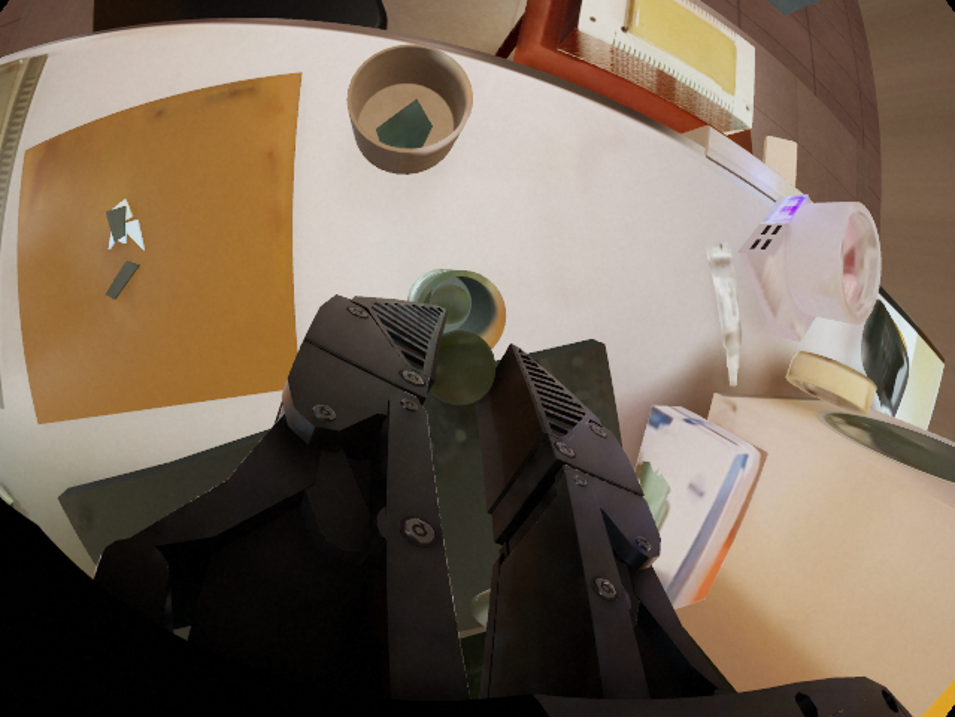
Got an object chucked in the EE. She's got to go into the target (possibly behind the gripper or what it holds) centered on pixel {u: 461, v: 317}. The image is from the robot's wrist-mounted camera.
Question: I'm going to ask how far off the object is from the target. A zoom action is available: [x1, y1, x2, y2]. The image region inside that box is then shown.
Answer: [350, 190, 610, 450]
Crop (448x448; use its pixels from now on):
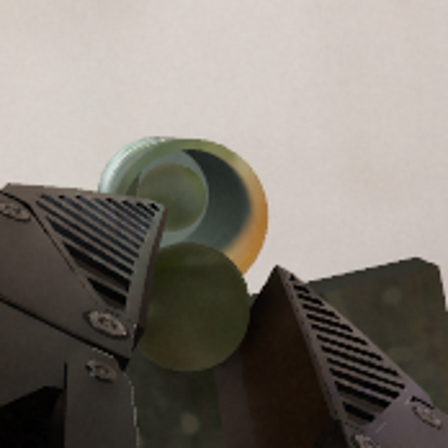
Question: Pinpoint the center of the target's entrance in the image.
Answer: (191, 219)
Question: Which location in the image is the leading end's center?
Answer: (188, 303)
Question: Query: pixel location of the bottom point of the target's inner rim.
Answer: (191, 288)
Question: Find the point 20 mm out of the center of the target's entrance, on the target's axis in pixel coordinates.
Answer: (208, 231)
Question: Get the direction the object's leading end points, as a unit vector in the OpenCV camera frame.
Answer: [0.06, -0.24, 0.97]
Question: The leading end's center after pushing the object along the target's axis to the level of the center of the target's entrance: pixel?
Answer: (174, 283)
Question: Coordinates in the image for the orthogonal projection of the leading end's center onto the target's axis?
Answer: (207, 231)
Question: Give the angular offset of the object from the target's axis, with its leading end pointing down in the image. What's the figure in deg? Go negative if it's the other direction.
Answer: -1
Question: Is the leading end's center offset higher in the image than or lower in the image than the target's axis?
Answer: lower
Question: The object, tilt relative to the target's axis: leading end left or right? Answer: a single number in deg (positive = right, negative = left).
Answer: 16
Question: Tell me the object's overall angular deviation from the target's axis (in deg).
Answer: 16
